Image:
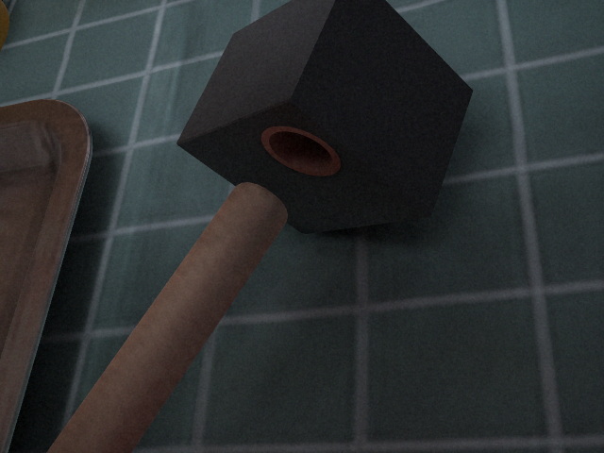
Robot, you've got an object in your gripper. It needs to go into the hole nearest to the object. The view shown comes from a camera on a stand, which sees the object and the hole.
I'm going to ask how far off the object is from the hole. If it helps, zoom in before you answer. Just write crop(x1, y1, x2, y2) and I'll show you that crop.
crop(60, 83, 430, 453)
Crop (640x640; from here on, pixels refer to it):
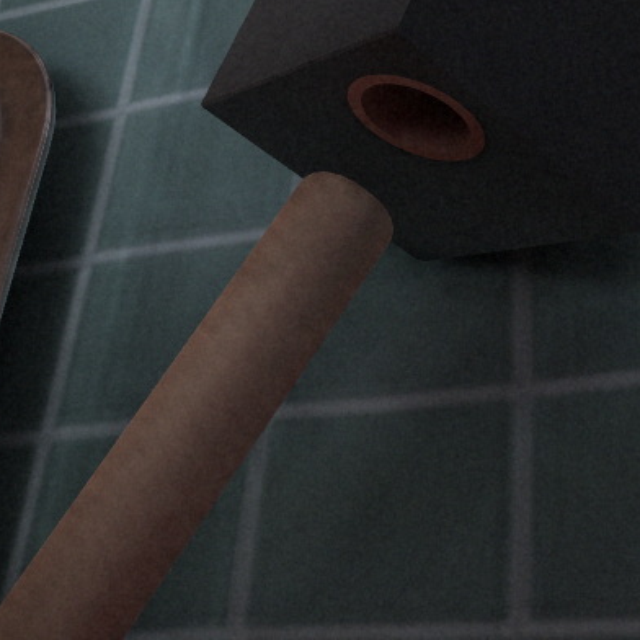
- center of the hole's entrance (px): (415, 119)
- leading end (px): (357, 195)
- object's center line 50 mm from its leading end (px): (154, 489)
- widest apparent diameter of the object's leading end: 99 px
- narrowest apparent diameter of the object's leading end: 27 px
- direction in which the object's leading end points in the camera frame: [0.53, -0.80, 0.27]
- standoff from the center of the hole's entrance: 11 mm
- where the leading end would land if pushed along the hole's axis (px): (383, 134)
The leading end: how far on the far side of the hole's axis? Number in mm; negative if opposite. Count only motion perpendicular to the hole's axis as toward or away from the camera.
9
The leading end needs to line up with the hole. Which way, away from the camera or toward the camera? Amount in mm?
toward, 9 mm
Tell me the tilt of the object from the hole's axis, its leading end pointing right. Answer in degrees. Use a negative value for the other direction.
10
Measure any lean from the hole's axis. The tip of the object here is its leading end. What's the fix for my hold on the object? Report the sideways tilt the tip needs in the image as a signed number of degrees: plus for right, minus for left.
-10°
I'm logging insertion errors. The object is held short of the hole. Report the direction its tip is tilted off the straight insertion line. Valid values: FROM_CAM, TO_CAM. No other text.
TO_CAM
